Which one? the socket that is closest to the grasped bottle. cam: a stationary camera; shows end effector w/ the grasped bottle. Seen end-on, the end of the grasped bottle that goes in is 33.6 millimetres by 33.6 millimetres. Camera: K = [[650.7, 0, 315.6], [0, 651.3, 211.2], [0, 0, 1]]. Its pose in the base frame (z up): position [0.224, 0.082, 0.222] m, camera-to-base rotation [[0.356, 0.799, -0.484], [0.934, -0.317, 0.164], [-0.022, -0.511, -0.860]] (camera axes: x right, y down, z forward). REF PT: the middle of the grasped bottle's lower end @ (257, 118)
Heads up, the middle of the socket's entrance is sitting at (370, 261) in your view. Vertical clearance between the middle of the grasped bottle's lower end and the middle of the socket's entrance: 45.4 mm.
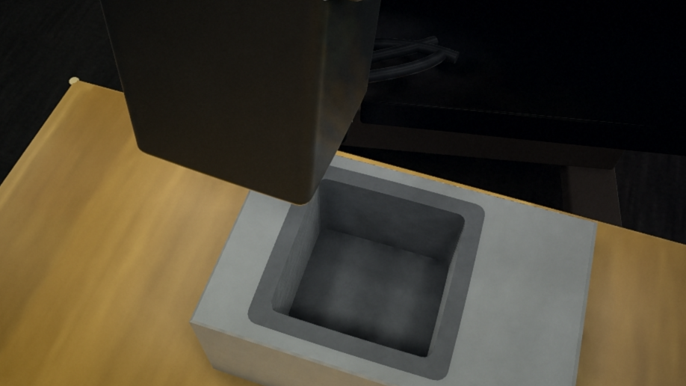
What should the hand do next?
Swing the grasped bottle's back end 4.3° to the left and 6.5° nearer to the camera, pivoting on its bottom. Twist it 2.9° anticlockwise, as seen from its back end. Shift the grasped bottle 23 mm to the right and 8 mm nearer to the camera. Then slide it straight in.

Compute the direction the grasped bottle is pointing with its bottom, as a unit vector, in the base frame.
[0.08, -0.11, -0.99]

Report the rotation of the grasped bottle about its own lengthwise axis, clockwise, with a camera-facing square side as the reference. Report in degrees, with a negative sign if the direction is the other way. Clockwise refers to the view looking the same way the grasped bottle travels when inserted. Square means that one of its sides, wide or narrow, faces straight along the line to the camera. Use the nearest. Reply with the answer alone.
25.7

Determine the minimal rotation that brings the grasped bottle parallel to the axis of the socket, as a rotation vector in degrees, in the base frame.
[6, 5, 0]

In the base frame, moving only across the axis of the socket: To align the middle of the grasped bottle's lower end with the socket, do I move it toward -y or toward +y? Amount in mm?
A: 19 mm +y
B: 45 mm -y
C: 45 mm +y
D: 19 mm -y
A

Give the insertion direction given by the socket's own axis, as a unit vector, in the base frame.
[0.00, 0.00, -1.00]

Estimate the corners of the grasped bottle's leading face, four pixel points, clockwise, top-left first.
(217, 42), (370, 88), (307, 212), (132, 152)

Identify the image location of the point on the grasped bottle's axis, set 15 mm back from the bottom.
(255, 54)

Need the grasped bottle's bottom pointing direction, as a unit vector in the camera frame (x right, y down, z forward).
[-0.05, 0.60, 0.79]

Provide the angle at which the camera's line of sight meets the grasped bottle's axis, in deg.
45.3

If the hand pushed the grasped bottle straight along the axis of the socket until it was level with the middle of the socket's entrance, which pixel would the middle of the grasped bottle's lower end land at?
(276, 235)

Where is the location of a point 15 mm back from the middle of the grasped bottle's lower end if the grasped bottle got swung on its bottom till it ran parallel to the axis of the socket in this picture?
(248, 61)
